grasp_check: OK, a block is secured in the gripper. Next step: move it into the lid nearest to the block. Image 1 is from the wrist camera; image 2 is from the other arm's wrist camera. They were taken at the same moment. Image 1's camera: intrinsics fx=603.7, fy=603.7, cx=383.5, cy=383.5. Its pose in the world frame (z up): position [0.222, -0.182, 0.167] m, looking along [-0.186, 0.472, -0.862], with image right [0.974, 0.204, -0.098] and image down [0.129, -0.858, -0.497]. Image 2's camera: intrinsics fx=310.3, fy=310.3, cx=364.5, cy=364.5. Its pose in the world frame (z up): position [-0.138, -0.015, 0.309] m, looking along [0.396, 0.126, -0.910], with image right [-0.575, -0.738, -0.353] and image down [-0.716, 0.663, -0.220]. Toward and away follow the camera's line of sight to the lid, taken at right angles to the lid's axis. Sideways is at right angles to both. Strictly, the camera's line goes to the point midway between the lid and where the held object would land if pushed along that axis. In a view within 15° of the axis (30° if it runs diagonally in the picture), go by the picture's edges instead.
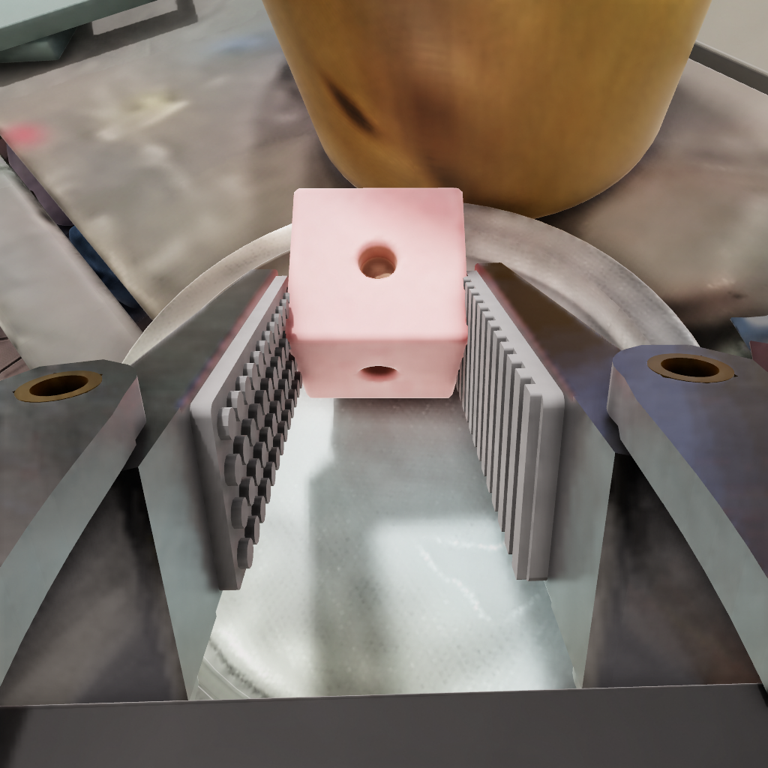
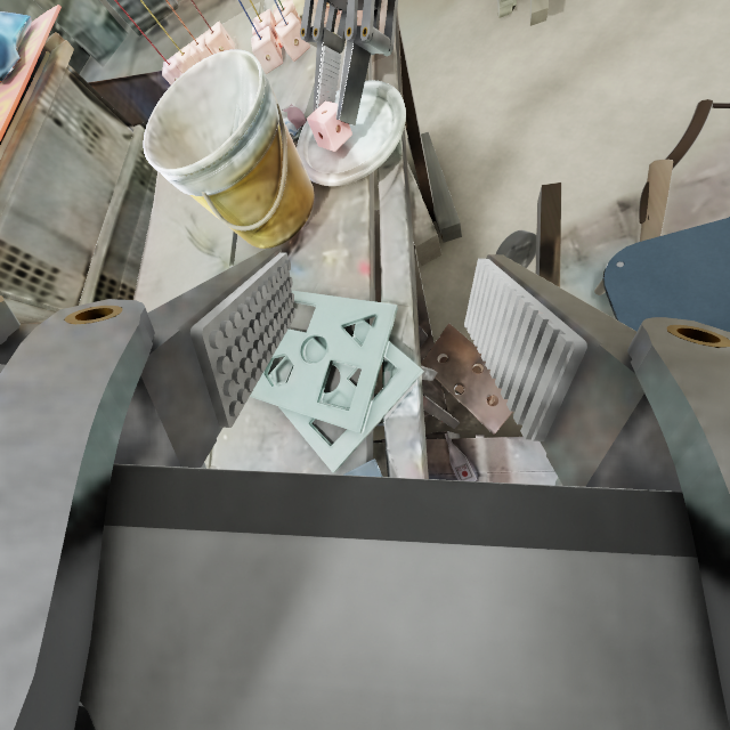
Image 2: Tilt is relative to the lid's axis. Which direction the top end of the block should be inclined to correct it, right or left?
It should be inclined to the left.

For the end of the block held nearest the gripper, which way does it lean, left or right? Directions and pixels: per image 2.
right

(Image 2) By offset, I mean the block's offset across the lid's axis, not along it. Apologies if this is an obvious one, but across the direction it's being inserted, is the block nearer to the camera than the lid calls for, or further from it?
nearer

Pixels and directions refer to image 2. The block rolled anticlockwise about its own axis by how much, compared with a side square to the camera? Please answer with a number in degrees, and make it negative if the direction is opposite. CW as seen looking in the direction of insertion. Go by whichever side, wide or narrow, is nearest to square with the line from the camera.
31

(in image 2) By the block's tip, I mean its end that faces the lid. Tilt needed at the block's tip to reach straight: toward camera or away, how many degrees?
Away, 10°

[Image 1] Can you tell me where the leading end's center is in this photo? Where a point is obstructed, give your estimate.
[379, 333]

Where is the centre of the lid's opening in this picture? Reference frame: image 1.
[394, 431]

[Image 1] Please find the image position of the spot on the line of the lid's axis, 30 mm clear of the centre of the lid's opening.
[379, 350]

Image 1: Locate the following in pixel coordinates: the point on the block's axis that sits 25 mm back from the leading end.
[378, 272]

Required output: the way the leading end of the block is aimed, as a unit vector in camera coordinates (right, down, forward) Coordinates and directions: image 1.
[0.01, 0.34, 0.94]

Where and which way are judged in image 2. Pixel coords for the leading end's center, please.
[335, 140]

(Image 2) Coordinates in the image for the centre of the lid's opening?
[346, 129]

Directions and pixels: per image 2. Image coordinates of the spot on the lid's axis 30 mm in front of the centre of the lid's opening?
[335, 103]

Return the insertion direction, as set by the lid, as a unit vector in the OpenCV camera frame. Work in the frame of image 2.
[0.35, 0.22, 0.91]

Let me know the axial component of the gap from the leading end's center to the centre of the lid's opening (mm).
5.4 mm

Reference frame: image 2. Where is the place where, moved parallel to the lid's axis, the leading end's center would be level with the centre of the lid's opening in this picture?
[337, 145]

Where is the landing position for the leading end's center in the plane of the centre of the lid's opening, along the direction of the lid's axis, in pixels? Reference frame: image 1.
[382, 347]
